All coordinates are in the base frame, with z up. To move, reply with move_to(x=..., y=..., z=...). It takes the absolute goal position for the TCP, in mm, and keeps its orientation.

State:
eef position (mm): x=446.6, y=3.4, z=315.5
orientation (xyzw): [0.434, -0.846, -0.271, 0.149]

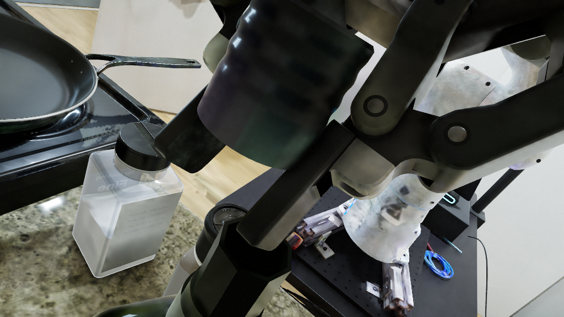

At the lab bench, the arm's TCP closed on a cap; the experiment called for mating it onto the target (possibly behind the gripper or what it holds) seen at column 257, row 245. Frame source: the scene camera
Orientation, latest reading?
[0.434, -0.846, -0.271, 0.149]
